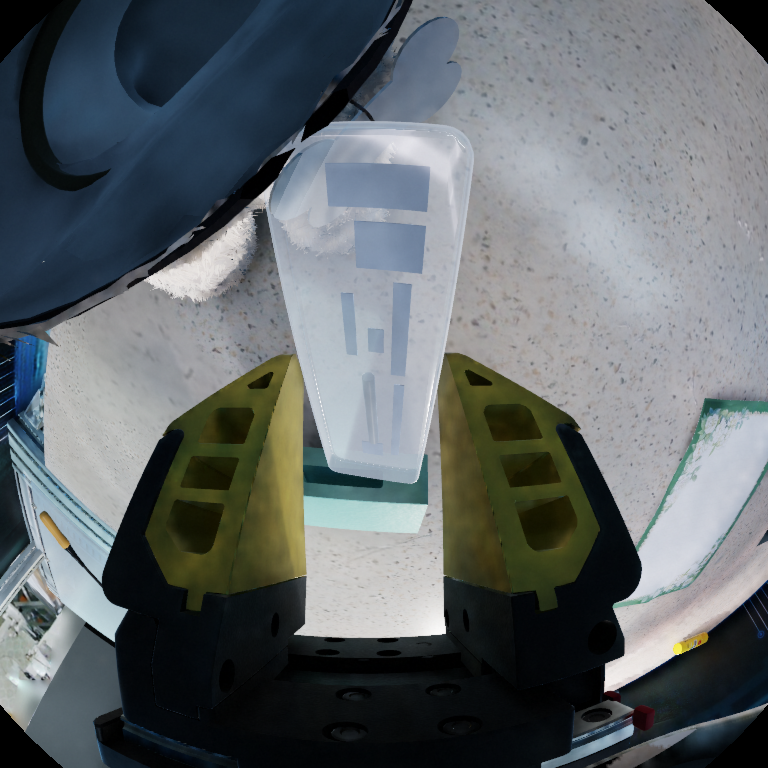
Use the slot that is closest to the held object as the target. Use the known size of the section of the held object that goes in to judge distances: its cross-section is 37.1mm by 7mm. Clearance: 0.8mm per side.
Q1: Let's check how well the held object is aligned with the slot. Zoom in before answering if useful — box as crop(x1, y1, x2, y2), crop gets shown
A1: crop(210, 150, 660, 600)
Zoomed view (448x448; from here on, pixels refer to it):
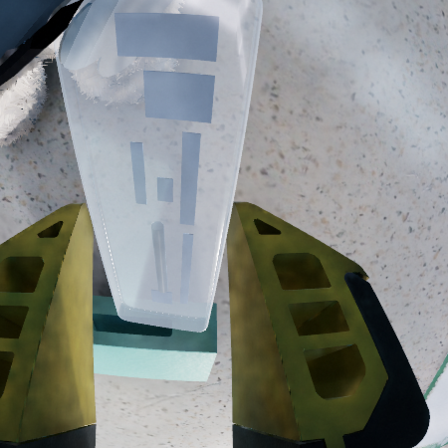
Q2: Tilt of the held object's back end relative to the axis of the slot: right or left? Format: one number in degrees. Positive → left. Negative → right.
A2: 0.7
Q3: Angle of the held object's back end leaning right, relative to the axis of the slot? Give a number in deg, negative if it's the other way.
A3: -0.7
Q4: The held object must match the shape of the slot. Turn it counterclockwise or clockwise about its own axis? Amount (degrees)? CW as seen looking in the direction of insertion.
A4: 6.2° counterclockwise
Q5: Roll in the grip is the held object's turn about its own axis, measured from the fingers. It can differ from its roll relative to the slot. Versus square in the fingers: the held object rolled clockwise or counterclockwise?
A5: Clockwise
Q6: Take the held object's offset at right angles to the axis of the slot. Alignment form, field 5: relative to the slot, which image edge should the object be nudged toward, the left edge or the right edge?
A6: Left edge
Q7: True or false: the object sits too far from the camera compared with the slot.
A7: False
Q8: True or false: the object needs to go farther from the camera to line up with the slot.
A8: True
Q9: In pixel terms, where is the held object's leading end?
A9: (163, 320)
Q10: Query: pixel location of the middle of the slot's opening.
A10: (129, 325)
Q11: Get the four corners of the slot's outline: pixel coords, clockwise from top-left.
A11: (88, 312), (173, 319), (172, 337), (85, 329)
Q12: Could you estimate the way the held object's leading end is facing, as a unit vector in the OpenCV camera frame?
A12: [0.00, 0.64, 0.77]
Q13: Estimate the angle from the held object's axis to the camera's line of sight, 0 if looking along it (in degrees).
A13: 25.1
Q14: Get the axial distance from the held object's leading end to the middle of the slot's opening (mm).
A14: 8
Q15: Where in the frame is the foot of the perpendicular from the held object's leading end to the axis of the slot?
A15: (127, 317)
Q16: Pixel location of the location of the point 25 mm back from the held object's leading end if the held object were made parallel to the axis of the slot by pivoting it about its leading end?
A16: (162, 290)
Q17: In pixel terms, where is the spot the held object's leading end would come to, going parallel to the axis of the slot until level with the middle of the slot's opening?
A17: (163, 328)
